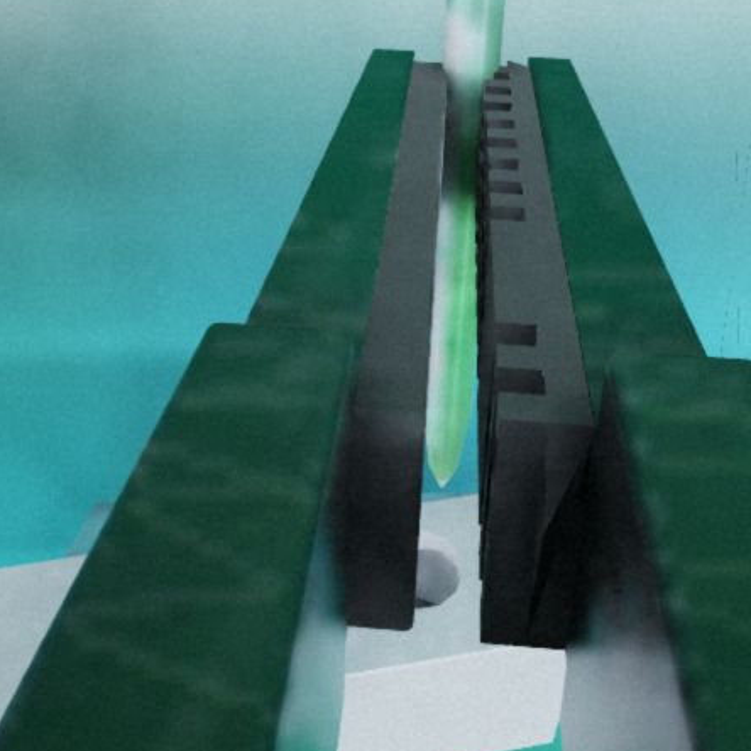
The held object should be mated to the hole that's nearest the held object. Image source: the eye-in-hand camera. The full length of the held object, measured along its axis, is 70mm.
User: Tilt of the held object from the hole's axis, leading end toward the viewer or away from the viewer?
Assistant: Toward
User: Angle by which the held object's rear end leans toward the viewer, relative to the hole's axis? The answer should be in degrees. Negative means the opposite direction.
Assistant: -17
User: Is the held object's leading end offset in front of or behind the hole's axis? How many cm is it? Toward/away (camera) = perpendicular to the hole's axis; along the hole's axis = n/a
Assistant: In front, 0.02 cm
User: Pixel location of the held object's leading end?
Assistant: x=441, y=488
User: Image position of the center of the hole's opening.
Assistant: x=420, y=568
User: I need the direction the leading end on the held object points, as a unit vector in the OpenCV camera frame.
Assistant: [-0.03, 0.90, 0.43]
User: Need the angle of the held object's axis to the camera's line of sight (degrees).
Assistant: 50°
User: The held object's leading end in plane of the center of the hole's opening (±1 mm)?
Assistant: No
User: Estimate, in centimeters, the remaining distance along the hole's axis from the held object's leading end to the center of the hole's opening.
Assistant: 1.69 cm
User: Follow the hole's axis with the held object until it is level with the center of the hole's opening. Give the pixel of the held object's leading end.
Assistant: x=434, y=571
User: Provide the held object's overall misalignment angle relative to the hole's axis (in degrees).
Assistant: 17°
